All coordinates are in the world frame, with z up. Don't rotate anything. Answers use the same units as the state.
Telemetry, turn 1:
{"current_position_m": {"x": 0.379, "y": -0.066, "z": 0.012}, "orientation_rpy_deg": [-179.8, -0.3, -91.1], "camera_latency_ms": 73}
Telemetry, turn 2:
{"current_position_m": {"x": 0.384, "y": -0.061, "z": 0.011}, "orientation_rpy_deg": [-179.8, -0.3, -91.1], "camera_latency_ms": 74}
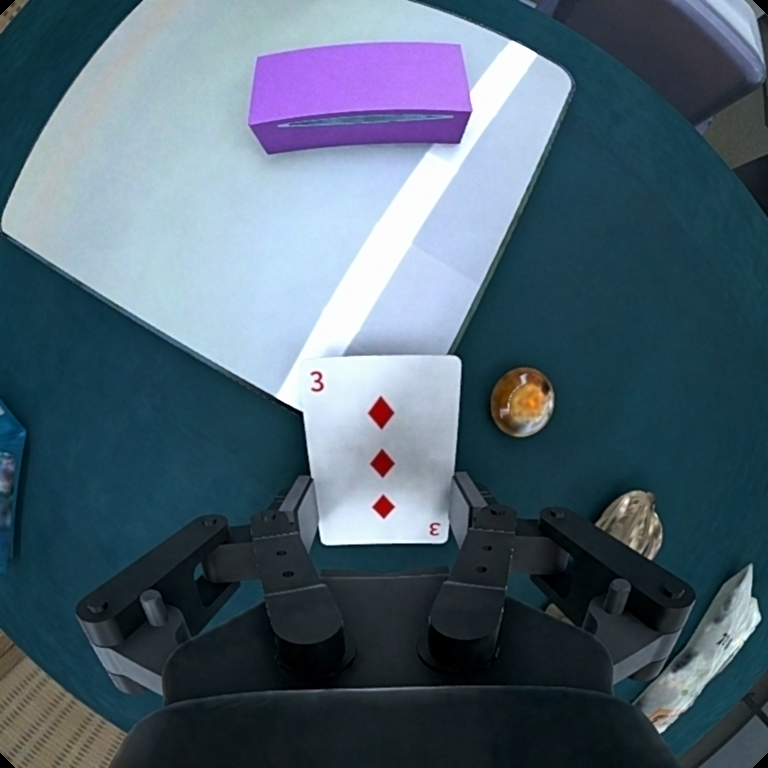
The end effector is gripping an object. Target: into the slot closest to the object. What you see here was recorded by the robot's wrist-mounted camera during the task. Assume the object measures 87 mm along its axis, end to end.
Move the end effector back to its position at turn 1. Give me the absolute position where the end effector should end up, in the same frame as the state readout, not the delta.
{"x": 0.379, "y": -0.066, "z": 0.012}
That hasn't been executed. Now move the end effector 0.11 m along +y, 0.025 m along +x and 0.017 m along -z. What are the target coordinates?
{"x": 0.409, "y": 0.049, "z": -0.006}
